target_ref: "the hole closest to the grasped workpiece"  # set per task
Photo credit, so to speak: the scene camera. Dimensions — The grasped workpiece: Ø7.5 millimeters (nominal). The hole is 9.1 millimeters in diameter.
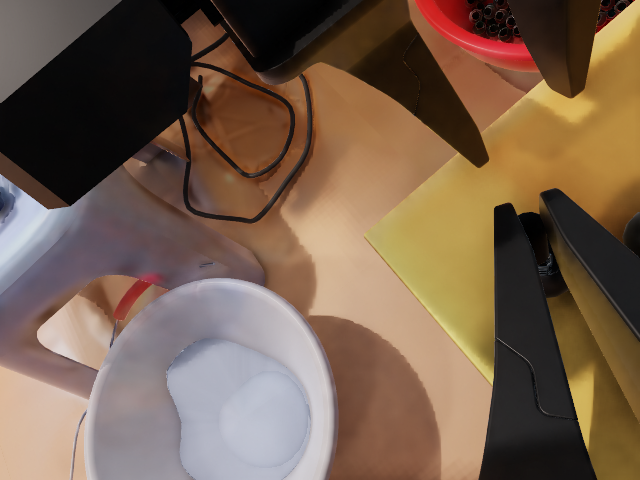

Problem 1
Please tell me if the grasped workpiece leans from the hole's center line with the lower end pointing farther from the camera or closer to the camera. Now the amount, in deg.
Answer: 22.2° closer
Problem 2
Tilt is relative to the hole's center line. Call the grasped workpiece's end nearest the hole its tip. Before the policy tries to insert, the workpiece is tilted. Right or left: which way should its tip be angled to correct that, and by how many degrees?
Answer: Left, 4.0 degrees
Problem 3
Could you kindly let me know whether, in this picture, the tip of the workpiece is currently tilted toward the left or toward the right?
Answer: The tip is tilted toward the right.
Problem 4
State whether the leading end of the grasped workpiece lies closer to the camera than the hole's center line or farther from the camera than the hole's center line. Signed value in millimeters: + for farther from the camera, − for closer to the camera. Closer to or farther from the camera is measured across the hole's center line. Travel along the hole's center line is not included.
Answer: -0.6
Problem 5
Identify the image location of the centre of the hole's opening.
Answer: (543, 258)
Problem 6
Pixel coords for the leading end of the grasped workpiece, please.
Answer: (533, 255)
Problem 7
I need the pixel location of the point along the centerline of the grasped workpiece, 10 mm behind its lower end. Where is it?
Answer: (528, 229)
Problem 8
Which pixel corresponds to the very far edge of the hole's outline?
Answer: (542, 241)
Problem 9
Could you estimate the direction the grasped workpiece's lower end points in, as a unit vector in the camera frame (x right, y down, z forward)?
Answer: [0.36, 0.64, 0.68]
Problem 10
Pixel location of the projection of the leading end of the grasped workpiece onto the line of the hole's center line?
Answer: (543, 253)
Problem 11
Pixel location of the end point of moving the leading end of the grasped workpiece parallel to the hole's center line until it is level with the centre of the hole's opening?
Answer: (533, 260)
